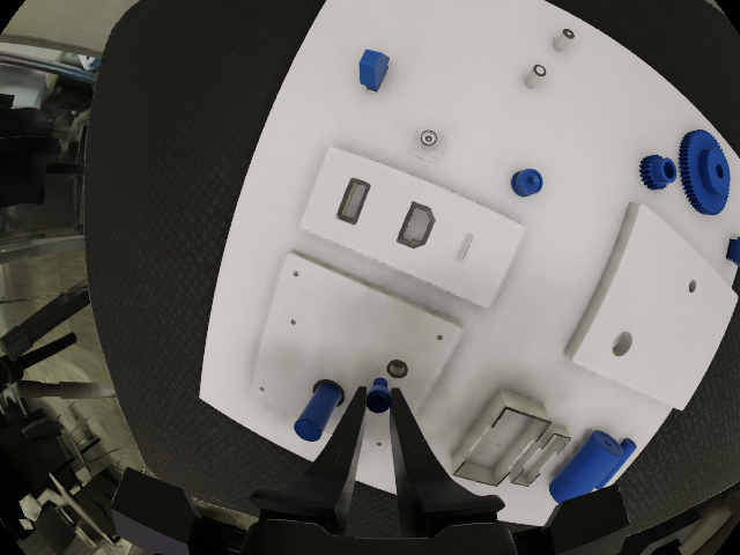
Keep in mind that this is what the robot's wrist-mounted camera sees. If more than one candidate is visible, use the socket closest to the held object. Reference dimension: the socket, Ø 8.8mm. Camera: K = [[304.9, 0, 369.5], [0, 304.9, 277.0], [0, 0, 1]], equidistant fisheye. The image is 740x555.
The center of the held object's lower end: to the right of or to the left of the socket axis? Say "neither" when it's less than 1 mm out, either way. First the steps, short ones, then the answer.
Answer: Leading end at (380, 383), socket at (397, 369)
Gap along the axis ≈ 8.9 mm
Pushed straight in, it lands at (382, 376)
Its miss has a component of 12.7 px to the left
Scale that way ≈ 1.67 px/mm
Offset = 12.7 / 1.67 = 7.6 mm
=> Left

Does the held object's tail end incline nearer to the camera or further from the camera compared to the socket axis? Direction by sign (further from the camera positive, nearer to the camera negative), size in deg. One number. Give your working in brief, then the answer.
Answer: Leading end at (380, 383)
20 mm back along its center line: (378, 396)
If it were straight, that would be at (374, 402)
The difference has a component of 6.9 px nearer to the camera
At about 1.55 px/mm, that's 6.9 / 1.55 = 4.5 mm
Its tail end leans asin(4.5 / 20) = 13° that way, so its leading end points further from the camera
=> -13

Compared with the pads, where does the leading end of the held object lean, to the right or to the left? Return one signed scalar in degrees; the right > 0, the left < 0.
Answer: 3

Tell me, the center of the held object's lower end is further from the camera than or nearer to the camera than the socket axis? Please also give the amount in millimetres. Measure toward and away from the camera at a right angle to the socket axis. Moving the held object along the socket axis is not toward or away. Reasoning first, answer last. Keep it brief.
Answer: Leading end at (380, 383), socket at (397, 369)
Gap along the axis ≈ 8.9 mm
Pushed straight in, it lands at (382, 376)
Its miss has a component of 10.1 px further from the camera
Scale that way ≈ 1.44 px/mm
Offset = 10.1 / 1.44 = 7.0 mm
=> 7.0 mm further
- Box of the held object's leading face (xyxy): [373, 377, 387, 390]
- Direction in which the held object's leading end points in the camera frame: [0.07, 0.02, 1.00]
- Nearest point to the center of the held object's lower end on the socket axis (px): (395, 376)
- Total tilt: 13°
